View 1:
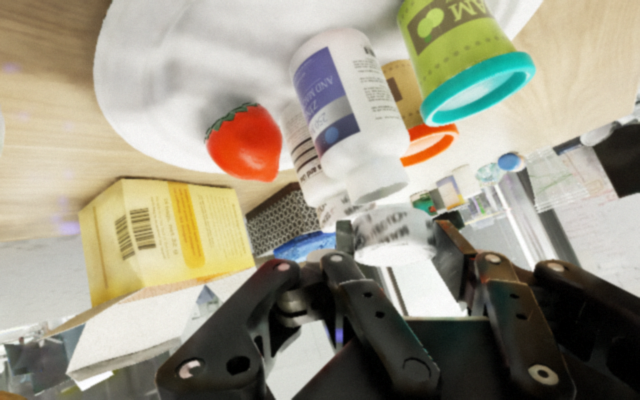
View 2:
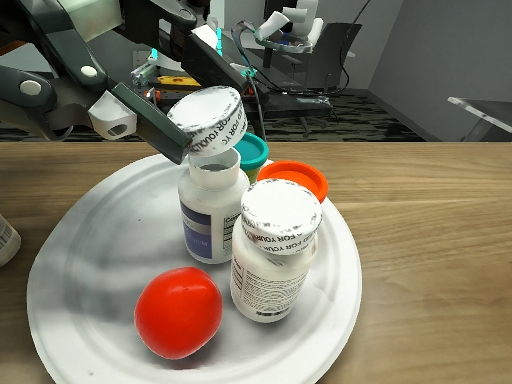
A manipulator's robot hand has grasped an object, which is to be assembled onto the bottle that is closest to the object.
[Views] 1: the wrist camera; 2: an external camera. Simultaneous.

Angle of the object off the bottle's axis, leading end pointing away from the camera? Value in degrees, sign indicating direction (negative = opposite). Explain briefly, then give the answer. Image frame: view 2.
Leading end at (214, 134)
10 mm back along its center line: (207, 118)
If it were straight, that would be at (214, 117)
The difference has a component of 0.9 px toward the camera
At about 0.86 px/mm, that's 0.9 / 0.86 = 1.0 mm
Its rear end leans asin(1.0 / 10) = 6° that way, so its leading end points away from the camera
So: 6
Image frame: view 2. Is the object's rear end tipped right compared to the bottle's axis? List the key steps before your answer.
Leading end at (214, 134)
10 mm back along its center line: (207, 118)
If it were straight, that would be at (214, 117)
The difference has a component of 7.0 px left
At about 1.97 px/mm, that's 7.0 / 1.97 = 3.6 mm
Its rear end leans asin(3.6 / 10) = 21° that way, so its leading end points right
So: No
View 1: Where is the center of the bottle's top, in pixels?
(380, 194)
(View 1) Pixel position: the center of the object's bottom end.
(391, 221)
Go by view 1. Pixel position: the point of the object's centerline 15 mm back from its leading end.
(393, 251)
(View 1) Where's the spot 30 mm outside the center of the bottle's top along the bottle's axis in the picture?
(402, 252)
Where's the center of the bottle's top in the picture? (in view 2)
(214, 156)
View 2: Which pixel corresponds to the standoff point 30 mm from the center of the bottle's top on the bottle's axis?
(213, 105)
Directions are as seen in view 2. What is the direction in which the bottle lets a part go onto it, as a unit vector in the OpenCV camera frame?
[-0.11, 0.74, 0.66]
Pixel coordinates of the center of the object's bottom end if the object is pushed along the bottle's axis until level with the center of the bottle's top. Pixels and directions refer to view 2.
(214, 156)
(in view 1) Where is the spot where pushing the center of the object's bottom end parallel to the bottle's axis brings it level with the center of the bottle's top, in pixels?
(380, 194)
